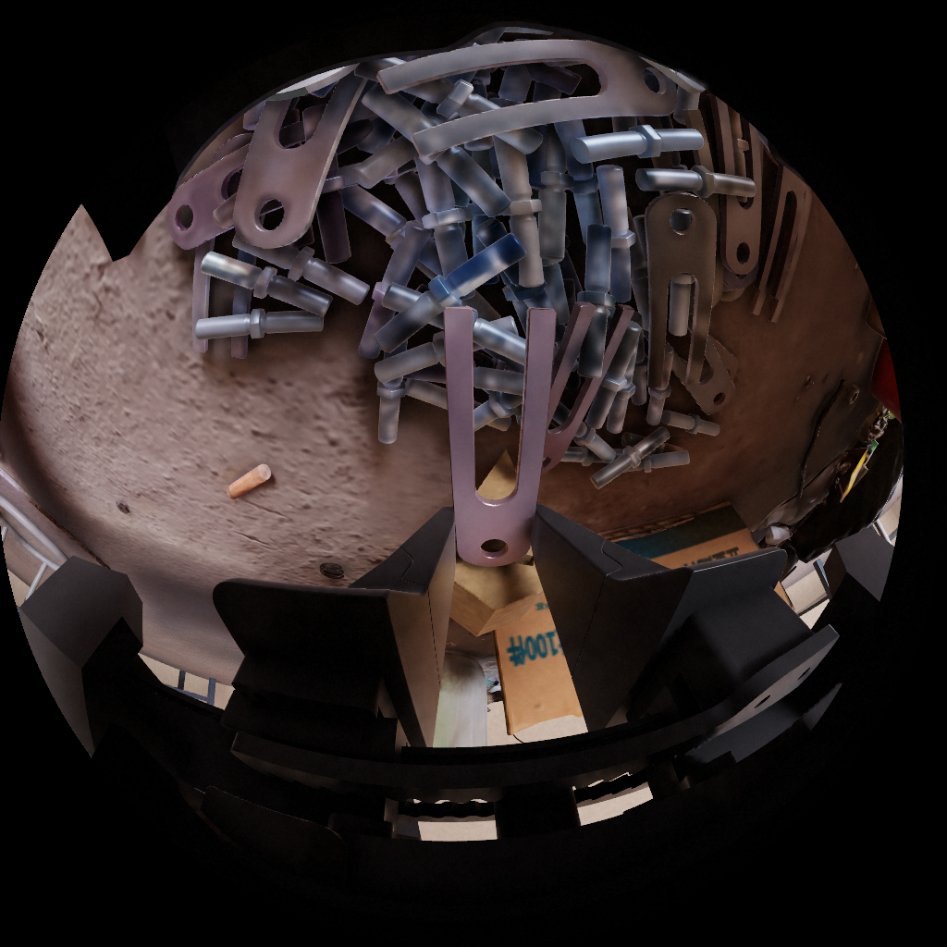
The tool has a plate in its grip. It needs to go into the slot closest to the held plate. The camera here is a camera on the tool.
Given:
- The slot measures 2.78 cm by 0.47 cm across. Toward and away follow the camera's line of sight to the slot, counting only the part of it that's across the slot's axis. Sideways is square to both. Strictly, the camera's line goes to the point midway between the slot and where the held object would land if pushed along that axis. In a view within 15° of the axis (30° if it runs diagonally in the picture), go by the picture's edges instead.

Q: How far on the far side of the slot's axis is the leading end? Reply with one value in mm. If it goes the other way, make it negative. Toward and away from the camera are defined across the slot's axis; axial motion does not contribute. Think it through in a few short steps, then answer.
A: Leading end at (492, 564), slot at (499, 555)
Gap along the axis ≈ 3.6 mm
Pushed straight in, it lands at (490, 568)
Its miss has a component of 15.5 px towards the camera
Scale that way ≈ 2.22 px/mm
Offset = 15.5 / 2.22 = 7.0 mm
=> -7.0

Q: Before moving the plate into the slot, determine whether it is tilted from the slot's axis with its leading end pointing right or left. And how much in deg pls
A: right, 14°

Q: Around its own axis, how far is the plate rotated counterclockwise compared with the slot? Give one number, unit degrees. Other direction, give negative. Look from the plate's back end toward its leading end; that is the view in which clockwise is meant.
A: 7

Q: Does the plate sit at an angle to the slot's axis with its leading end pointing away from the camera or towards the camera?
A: towards
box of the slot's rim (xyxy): [463, 544, 533, 566]
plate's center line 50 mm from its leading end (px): (497, 444)
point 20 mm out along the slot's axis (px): (513, 527)
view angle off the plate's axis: 40°
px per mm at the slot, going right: 2.6
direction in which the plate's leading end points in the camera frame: [0.01, 0.83, 0.56]
